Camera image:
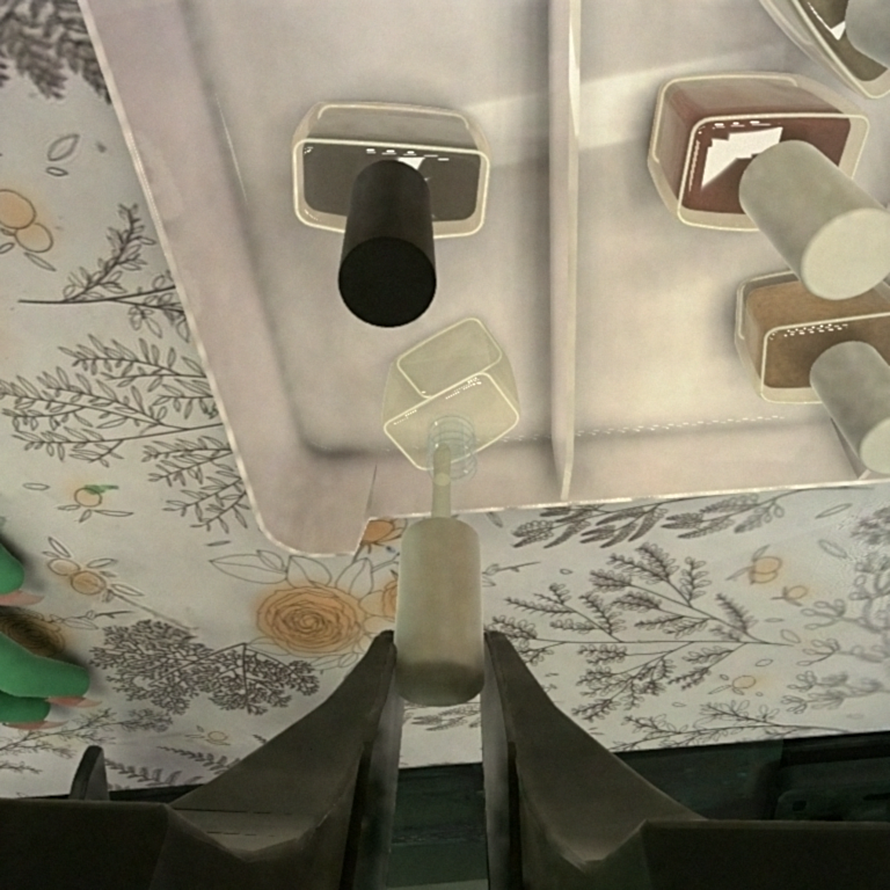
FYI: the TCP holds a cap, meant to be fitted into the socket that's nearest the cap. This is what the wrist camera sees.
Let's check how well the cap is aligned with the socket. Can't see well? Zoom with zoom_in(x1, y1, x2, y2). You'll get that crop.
zoom_in(320, 390, 510, 580)
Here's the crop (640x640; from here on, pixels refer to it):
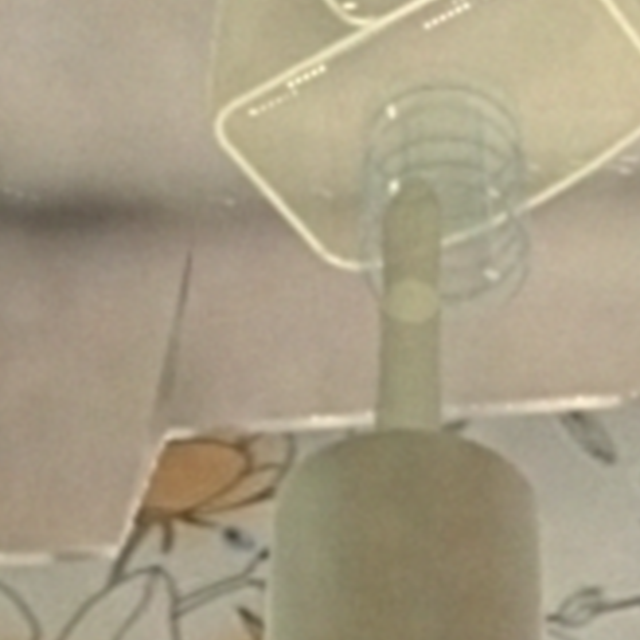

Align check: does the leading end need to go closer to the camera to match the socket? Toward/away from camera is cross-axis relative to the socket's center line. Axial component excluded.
no

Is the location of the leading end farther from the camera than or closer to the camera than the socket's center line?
closer

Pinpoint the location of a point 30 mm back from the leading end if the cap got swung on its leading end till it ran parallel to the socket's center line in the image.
[416, 530]

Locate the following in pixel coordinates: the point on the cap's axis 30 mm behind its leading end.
[405, 557]

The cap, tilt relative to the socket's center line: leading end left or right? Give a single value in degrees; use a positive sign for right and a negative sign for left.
1.2

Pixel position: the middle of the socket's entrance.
[445, 269]

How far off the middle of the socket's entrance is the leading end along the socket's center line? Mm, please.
0 mm

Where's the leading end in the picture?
[412, 189]

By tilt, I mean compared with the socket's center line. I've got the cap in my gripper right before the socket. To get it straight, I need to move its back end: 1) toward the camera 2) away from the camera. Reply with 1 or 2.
1

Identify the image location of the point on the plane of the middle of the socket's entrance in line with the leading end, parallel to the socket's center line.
[412, 184]

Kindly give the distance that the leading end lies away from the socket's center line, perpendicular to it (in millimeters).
8 mm
